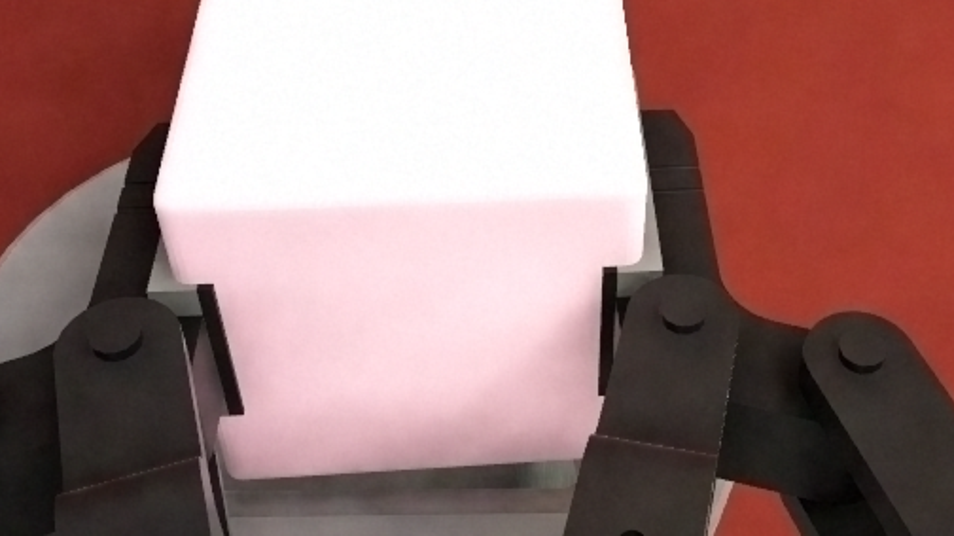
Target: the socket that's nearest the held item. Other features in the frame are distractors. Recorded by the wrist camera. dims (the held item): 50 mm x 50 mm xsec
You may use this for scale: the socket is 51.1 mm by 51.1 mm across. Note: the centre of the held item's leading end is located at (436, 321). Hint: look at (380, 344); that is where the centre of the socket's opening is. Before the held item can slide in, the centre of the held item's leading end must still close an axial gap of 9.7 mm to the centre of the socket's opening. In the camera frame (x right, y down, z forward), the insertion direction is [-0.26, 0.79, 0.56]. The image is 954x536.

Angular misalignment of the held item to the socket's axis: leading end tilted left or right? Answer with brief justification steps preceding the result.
Leading end at (436, 321)
50 mm back along its center line: (412, 37)
If it were straight, that would be at (499, 23)
The difference has a component of 82.9 px left
At about 8.72 px/mm, that's 82.9 / 8.72 = 9.5 mm
Its tail end leans asin(9.5 / 50) = 11° that way, so its leading end points right
=> right
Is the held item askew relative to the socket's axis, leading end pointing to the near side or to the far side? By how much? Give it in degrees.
far side, 6°
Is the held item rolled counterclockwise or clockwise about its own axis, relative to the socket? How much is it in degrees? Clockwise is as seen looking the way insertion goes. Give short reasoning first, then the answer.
Across its leading end, its midline runs from (251, 330) to (614, 312)
Matched to the socket, that would run from (250, 341) to (613, 302)
So it's rolled about 4° clockwise
=> clockwise, 4°
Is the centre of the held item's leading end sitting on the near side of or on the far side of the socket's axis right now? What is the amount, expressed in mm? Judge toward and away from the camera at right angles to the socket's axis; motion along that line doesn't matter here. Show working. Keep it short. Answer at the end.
Leading end at (436, 321), socket at (380, 344)
Gap along the axis ≈ 9.7 mm
Pushed straight in, it lands at (426, 369)
Its miss has a component of 17.0 px to the near side
Scale that way ≈ 5.14 px/mm
Offset = 17.0 / 5.14 = 3.3 mm
=> near side, 3.3 mm
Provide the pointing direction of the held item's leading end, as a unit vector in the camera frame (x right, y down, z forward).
[-0.07, 0.75, 0.66]
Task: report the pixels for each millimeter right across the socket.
7.1
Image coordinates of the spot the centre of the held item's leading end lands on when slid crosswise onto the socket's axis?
(389, 296)
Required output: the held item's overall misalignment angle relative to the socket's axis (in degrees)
12°
